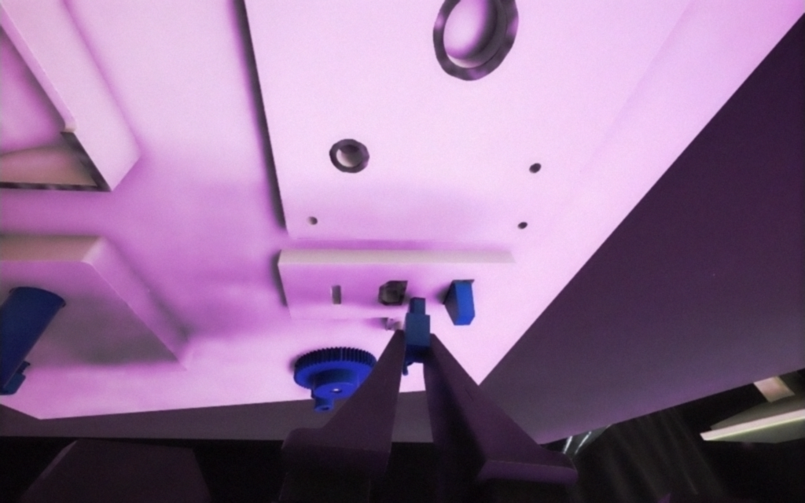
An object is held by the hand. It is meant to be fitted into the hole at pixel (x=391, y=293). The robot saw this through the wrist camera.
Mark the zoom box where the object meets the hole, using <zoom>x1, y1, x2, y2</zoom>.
<zoom>360, 280, 470, 390</zoom>
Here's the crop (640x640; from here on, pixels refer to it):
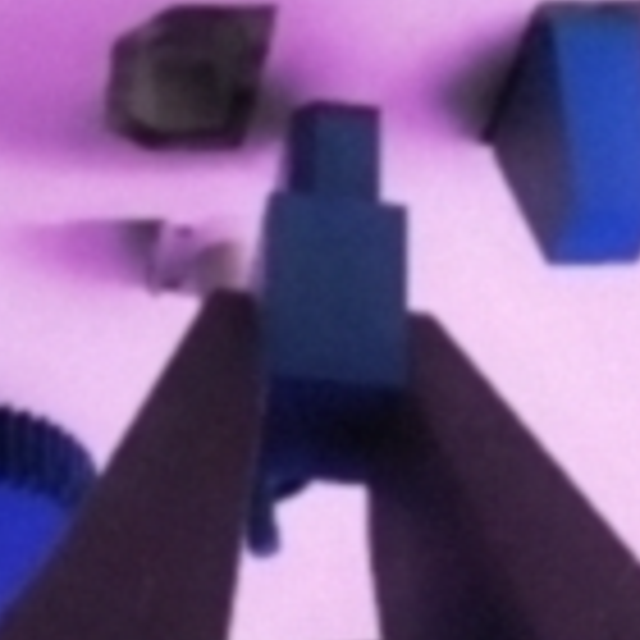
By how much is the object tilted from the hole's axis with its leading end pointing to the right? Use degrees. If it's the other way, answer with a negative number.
10
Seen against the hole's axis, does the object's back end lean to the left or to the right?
Left
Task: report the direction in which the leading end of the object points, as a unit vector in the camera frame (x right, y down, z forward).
[0.06, -0.76, 0.65]
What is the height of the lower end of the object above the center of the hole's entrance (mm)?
5.7
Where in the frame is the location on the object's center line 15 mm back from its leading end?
(319, 301)
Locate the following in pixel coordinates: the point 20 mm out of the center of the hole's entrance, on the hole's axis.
(206, 279)
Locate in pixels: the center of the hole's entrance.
(184, 82)
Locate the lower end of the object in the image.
(324, 149)
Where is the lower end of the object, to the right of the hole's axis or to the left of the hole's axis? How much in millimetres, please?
11.8 mm right
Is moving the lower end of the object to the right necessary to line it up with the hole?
No
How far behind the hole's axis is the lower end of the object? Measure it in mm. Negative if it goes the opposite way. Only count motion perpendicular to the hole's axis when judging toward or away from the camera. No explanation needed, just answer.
5.6
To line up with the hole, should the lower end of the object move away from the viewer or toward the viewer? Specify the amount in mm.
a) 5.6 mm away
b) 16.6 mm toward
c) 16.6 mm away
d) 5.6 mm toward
d
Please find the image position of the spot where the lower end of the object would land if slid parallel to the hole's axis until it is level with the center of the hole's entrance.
(316, 97)
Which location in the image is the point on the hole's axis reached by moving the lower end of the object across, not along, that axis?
(190, 135)
